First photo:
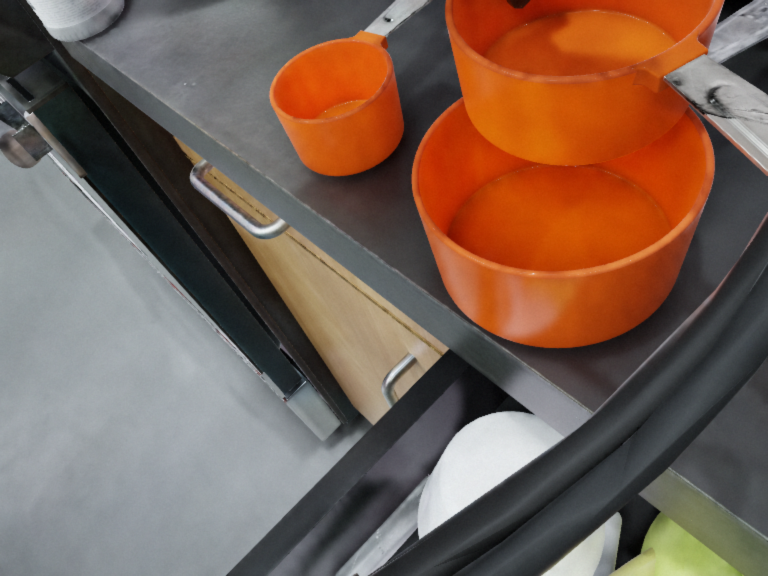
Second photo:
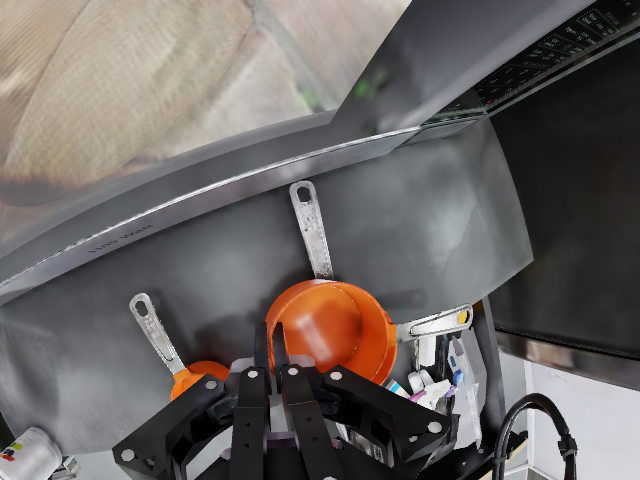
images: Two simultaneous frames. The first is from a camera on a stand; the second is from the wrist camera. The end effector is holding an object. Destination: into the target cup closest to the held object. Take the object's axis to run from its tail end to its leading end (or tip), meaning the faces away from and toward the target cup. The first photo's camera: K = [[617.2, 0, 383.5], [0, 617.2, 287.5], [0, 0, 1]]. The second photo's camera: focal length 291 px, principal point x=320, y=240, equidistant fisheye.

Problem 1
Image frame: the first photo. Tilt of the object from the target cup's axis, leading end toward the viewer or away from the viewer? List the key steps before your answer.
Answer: If it were straight, the object would be seen about 51° from end-on
It's seen about 48° from end-on
Its tail end leans 51 - 48 = 3° toward the viewer, so its leading end points away from the viewer
So: away
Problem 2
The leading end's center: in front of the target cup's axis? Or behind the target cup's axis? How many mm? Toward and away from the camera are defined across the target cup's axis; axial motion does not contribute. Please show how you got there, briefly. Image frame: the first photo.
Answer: The first photo: leading end at x=574, y=83, target cup at x=553, y=157
The second photo: leading end at x=316, y=330, target cup at x=342, y=353
Let g be the gap along the axis, d the offset away from the first photo's camera, and s the offset to the right in the first photo
s ≈ 5.7 mm
In the first photo it looks 23.0 mm out along the axis: 0.71 g + 0.71 d - 0.01 s = 23.0
In the second photo it looks -23.6 mm out along the axis: 0.43 g - 0.87 d - 0.24 s = -23.6
Solving: g = 4.6 mm, d = 27.8 mm
So: behind, 27.8 mm
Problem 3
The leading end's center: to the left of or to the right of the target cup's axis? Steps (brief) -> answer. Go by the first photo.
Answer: Leading end at x=574, y=83, target cup at x=553, y=157
Gap along the axis ≈ 4.7 mm
Pushed straight in, it lands at x=573, y=95
Its miss has a component of 18.9 px to the right
Scale that way ≈ 3.3 px/mm
Offset = 18.9 / 3.3 = 5.7 mm
So: right
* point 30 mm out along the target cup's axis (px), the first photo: x=553, y=76
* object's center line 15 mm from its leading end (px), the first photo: x=575, y=44
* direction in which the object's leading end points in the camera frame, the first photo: [0.23, 0.50, 0.84]
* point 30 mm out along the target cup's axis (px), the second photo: x=357, y=368
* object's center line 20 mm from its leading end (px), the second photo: x=324, y=339
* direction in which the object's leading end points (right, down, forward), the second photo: [-0.28, 0.04, 0.96]
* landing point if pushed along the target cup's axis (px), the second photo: x=314, y=329
